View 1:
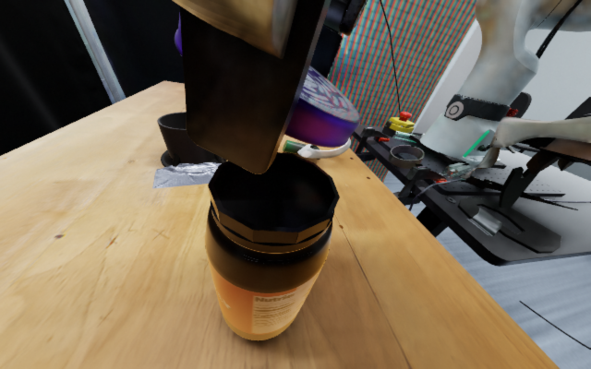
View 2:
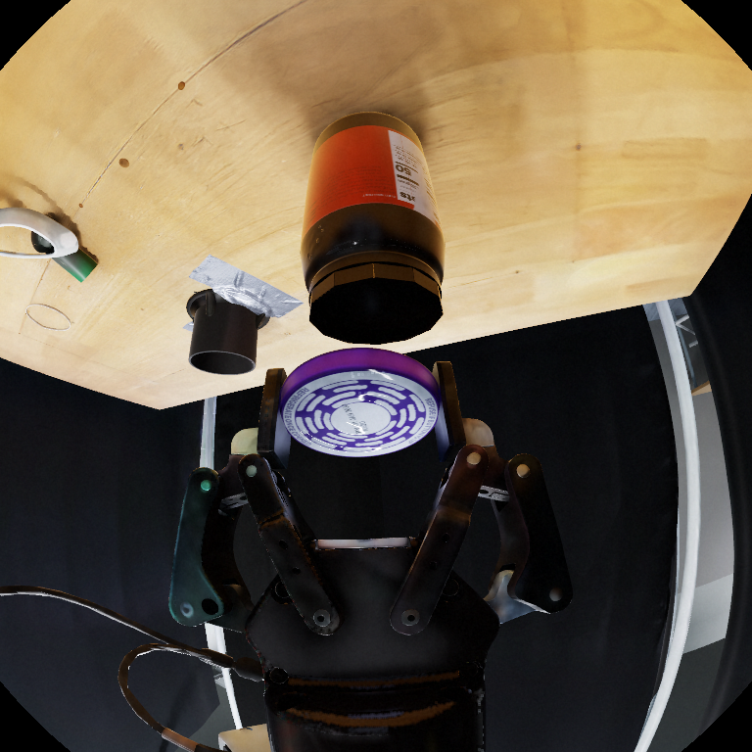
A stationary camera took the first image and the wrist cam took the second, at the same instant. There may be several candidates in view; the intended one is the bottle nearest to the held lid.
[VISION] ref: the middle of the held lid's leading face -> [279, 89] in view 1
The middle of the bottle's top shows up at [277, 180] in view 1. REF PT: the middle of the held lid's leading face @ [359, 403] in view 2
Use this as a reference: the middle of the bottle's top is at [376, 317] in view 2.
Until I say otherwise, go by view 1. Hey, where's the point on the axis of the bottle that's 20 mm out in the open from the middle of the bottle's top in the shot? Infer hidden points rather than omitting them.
[282, 141]
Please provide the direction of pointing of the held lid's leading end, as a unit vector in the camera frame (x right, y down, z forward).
[-0.50, 0.62, 0.60]
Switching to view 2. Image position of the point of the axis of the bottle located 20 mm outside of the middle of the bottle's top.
[378, 359]
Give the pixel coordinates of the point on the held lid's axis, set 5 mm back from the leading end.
[360, 413]
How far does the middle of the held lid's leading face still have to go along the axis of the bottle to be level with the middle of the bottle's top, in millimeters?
37 mm
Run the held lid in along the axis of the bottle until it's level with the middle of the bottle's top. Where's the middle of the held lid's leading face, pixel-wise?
[357, 324]
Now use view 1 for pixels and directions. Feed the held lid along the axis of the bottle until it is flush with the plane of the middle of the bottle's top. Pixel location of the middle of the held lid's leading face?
[271, 168]
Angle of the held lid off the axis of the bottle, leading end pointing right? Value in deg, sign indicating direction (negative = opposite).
-20
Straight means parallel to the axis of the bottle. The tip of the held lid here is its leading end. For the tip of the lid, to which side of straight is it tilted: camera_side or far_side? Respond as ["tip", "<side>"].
["tip", "far_side"]
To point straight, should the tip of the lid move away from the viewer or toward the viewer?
toward
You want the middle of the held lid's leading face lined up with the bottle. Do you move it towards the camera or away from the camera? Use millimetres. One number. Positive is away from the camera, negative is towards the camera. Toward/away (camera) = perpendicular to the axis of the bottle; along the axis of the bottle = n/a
-10
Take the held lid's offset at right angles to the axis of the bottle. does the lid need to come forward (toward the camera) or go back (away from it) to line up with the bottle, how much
forward, 10 mm
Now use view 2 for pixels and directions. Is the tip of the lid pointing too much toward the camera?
No
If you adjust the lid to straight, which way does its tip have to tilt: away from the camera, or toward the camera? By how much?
Toward the camera, 21 degrees
